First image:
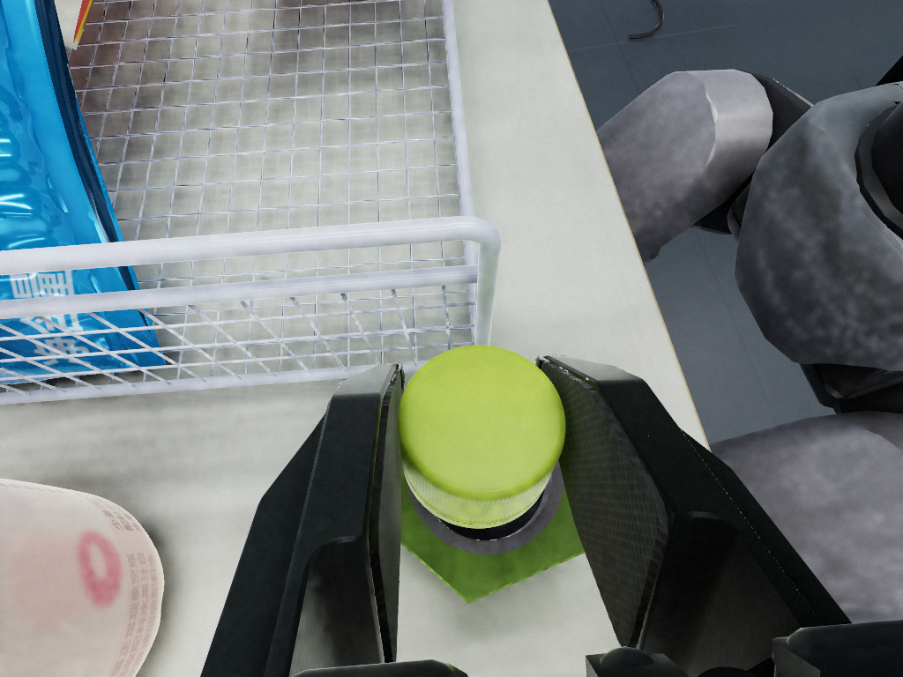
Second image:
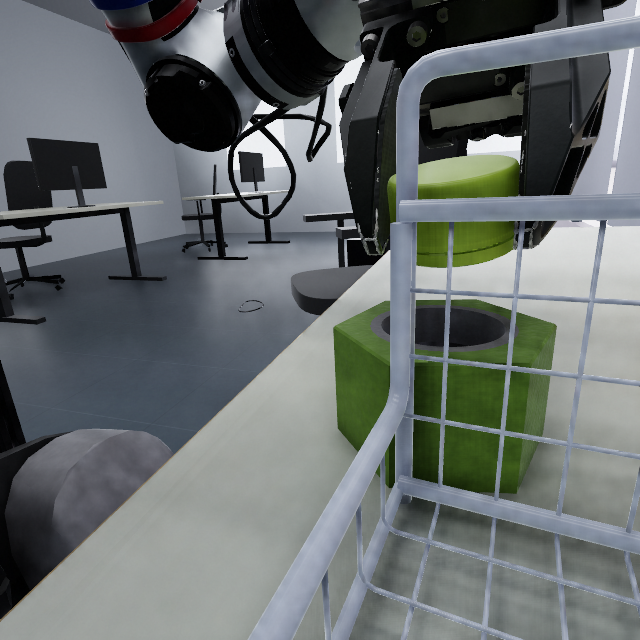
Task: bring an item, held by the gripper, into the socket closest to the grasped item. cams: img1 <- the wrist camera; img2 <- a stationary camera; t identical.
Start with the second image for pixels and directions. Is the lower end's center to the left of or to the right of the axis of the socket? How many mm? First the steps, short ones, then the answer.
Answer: Lower end at x=454, y=244, socket at x=441, y=324
Gap along the axis ≈ 21.3 mm
Pushed straight in, it lands at x=450, y=326
Its miss has a component of 9.0 px to the right
Scale that way ≈ 3.96 px/mm
Offset = 9.0 / 3.96 = 2.3 mm
Answer: right, 2.3 mm
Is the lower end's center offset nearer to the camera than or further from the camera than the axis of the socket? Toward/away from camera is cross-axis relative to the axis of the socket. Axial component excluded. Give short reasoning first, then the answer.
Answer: Lower end at x=454, y=244, socket at x=441, y=324
Gap along the axis ≈ 21.3 mm
Pushed straight in, it lands at x=450, y=326
Its miss has a component of 1.5 px nearer to the camera
Scale that way ≈ 1.23 px/mm
Offset = 1.5 / 1.23 = 1.2 mm
Answer: nearer
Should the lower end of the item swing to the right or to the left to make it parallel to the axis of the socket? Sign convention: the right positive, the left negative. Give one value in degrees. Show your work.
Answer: Lower end at x=454, y=244
10 mm back along its center line: x=452, y=204
If it were straight, that would be at x=455, y=202
The difference has a component of 3.9 px to the left
At about 4.43 px/mm, that's 3.9 / 4.43 = 0.9 mm
Its top leans asin(0.9 / 10) = 5° that way, so its lower end points to the right
Answer: -5
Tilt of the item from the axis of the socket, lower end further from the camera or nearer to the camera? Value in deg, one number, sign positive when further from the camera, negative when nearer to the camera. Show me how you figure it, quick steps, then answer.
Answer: If it were straight, the item would be seen about 81° from end-on
It's seen about 70° from end-on
Its top leans 81 - 70 = 11° nearer to the camera, so its lower end points further from the camera
Answer: +11
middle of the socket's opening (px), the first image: x=485, y=469
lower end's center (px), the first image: x=476, y=452
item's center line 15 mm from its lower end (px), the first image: x=480, y=420
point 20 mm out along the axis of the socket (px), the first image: x=488, y=456
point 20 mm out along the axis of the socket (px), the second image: x=444, y=249
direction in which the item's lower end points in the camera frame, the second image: [0.19, 0.87, 0.46]
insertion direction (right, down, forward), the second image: [0.05, 0.95, 0.31]
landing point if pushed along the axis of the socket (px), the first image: x=474, y=466
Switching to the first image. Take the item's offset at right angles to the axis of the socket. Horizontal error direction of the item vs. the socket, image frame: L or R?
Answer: L
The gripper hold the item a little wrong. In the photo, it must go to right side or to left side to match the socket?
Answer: Right side
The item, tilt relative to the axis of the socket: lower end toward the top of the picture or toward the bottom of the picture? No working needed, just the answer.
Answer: down
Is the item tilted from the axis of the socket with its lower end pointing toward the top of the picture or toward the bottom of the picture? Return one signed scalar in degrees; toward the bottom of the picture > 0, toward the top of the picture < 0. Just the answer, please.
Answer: +12
